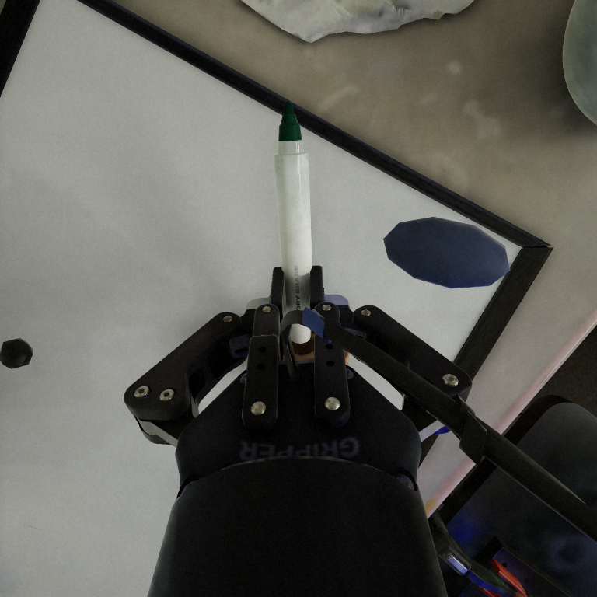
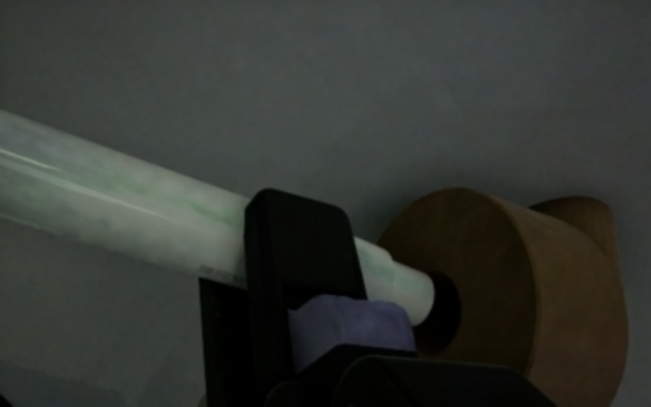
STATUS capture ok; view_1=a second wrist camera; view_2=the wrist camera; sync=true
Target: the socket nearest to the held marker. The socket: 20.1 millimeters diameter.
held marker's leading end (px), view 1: (300, 338)
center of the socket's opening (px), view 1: (301, 344)
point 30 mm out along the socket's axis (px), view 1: (299, 306)
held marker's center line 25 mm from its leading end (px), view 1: (298, 305)
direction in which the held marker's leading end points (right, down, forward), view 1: [0.05, 0.88, 0.47]
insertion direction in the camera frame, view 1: [0.05, 0.82, 0.56]
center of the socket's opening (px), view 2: (429, 313)
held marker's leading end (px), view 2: (417, 300)
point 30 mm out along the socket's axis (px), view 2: (324, 292)
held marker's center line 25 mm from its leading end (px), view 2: (330, 271)
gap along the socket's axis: 2.2 mm
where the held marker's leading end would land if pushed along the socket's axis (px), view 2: (424, 301)
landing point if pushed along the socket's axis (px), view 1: (300, 340)
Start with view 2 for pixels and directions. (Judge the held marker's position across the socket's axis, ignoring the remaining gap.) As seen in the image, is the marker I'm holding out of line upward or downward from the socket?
upward
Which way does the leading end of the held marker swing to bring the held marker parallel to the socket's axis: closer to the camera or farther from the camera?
farther
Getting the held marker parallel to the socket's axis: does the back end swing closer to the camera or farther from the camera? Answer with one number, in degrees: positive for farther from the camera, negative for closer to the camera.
-4
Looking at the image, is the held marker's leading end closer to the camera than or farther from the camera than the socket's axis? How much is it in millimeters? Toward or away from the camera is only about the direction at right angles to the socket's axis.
2.4 mm farther
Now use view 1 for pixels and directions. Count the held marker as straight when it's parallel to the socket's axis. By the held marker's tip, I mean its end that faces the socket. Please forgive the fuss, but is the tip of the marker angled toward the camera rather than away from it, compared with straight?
Yes
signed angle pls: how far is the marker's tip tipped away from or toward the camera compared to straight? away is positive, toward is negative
-6°
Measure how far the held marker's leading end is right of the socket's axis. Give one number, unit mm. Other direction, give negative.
-0.5
